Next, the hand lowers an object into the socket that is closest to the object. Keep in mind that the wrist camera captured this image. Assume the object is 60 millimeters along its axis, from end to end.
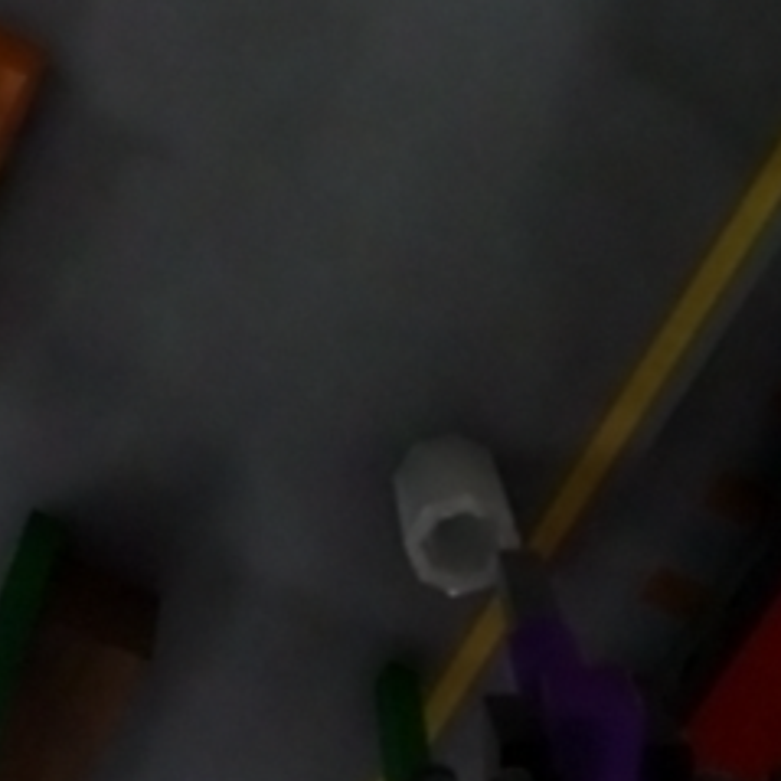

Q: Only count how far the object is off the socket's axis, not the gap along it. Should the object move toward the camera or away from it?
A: away
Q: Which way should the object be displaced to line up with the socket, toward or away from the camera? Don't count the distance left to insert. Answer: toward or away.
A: away
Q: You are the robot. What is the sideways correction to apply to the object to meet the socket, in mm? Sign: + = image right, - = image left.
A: -8.8 mm
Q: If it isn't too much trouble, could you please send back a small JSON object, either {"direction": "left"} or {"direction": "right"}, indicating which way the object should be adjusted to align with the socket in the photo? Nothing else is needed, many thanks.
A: {"direction": "left"}
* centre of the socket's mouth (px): (463, 545)
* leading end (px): (514, 560)
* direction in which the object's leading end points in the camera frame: [0.01, -0.26, 0.96]
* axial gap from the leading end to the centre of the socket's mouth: 0.0155 m
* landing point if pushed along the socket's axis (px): (499, 513)
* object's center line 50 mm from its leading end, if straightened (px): (580, 767)
